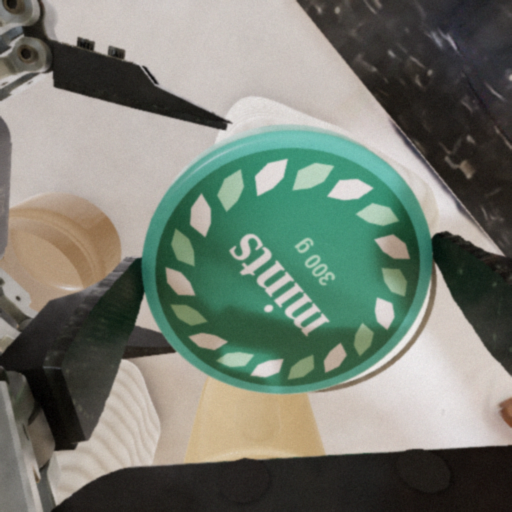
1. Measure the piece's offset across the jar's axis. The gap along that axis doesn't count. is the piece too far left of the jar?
yes
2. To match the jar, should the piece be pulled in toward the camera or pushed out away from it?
Pushed out
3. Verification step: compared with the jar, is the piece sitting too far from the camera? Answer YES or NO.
NO
